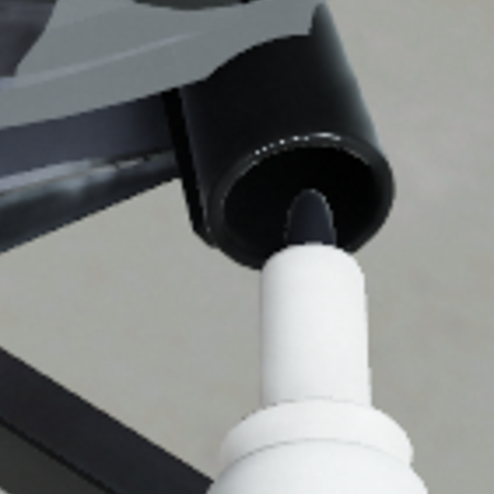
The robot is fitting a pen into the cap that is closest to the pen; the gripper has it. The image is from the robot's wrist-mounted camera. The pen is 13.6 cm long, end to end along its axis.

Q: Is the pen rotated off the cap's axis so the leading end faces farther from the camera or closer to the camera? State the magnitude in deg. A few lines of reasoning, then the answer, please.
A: If it were straight, the pen would be seen about 45° from end-on
It's seen about 49° from end-on
Its tail end leans 49 - 45 = 4° farther from the camera, so its leading end points closer to the camera
Final answer: Closer, 4°
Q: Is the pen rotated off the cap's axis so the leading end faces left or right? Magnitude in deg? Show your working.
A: Leading end at (309, 193)
20 mm back along its center line: (314, 420)
If it were straight, that would be at (369, 399)
The difference has a component of 59.0 px left
At about 14.97 px/mm, that's 59.0 / 14.97 = 3.9 mm
Its tail end leans asin(3.9 / 20) = 11° that way, so its leading end points right
Final answer: Right, 11°
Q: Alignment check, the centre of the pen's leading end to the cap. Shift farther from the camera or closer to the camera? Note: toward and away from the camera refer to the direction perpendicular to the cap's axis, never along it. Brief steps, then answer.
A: Leading end at (309, 193), cap at (301, 207)
Gap along the axis ≈ 3.1 mm
Pushed straight in, it lands at (300, 164)
Its miss has a component of 41.7 px closer to the camera
Scale that way ≈ 9.65 px/mm
Offset = 41.7 / 9.65 = 4.3 mm
Final answer: Farther
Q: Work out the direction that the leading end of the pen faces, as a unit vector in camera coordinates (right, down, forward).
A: [0.00, -0.80, 0.60]
